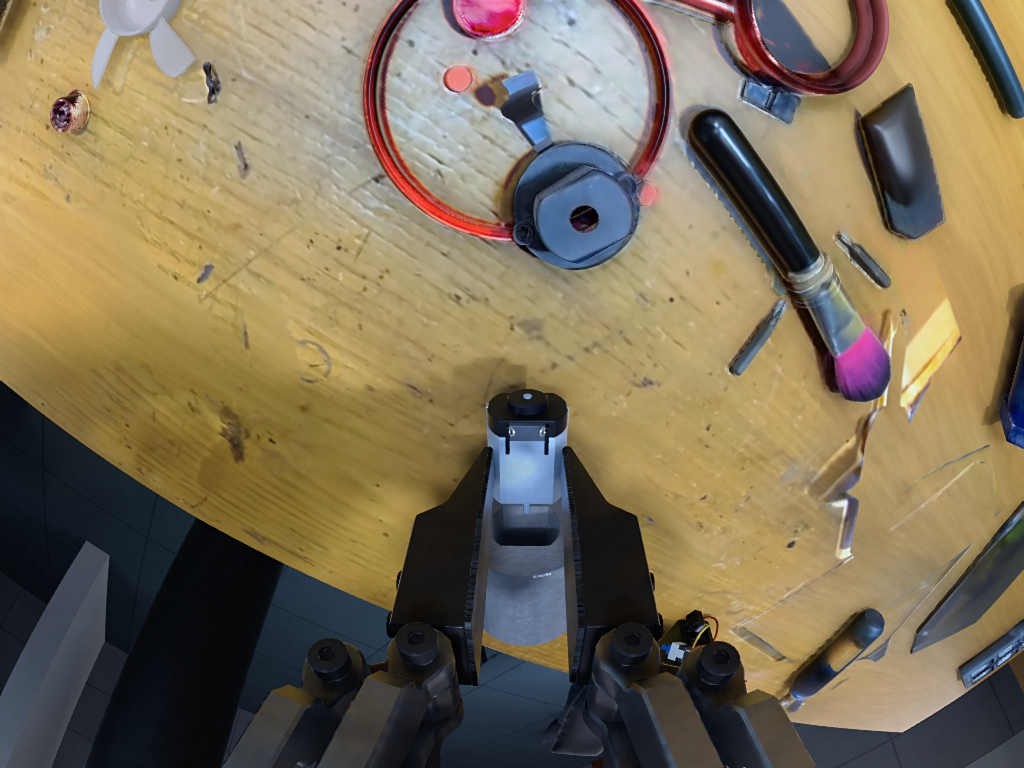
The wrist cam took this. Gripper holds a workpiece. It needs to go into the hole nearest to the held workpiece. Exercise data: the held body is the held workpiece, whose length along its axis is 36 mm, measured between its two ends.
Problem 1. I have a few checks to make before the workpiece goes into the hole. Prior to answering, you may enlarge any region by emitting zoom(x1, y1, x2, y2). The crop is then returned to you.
zoom(410, 340, 670, 600)
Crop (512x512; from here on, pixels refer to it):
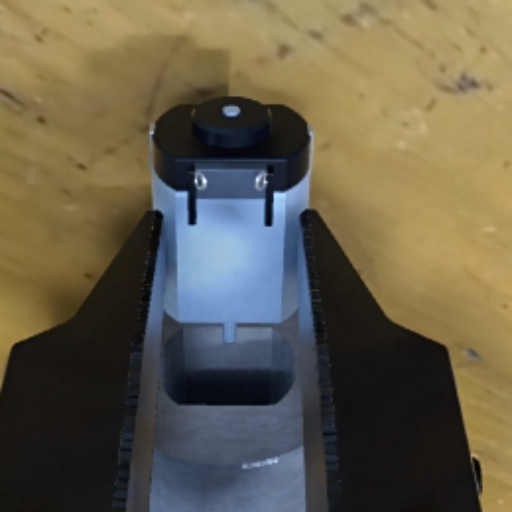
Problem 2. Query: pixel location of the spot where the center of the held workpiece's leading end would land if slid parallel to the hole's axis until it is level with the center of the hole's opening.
(229, 380)
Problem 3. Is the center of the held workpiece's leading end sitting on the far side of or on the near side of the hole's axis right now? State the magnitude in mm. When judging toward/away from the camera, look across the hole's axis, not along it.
3 mm to the near side
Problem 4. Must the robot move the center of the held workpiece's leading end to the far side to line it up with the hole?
yes
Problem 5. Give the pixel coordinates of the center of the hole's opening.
(227, 365)
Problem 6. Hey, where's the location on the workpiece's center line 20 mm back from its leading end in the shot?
(230, 220)
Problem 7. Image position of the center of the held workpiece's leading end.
(229, 339)
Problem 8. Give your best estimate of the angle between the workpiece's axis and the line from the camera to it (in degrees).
51
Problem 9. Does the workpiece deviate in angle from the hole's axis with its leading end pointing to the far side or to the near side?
near side
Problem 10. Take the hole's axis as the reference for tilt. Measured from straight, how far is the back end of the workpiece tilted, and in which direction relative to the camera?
7°, away from the camera
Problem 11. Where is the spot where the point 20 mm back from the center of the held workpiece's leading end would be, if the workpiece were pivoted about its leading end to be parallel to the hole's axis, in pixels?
(228, 232)
